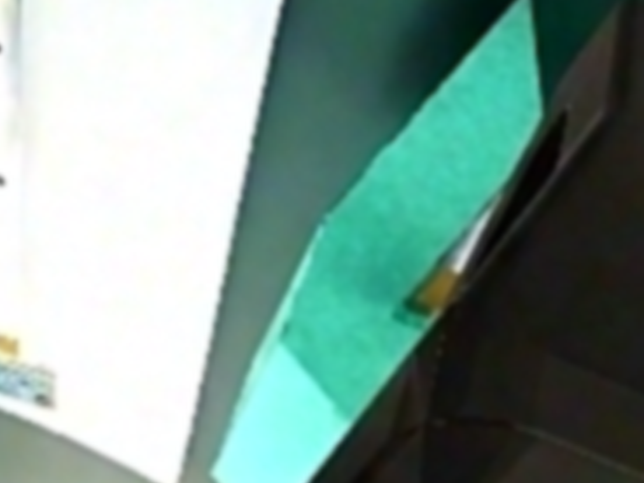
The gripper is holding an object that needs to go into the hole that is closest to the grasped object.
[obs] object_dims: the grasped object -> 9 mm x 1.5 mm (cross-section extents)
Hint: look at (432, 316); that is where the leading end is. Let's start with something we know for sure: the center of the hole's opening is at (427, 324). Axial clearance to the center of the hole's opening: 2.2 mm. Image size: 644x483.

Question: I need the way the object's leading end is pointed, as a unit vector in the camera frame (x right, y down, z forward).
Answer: [-0.39, 0.56, 0.73]

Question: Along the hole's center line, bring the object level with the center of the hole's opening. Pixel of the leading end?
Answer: (427, 322)

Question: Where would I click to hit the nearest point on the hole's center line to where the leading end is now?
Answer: (432, 318)
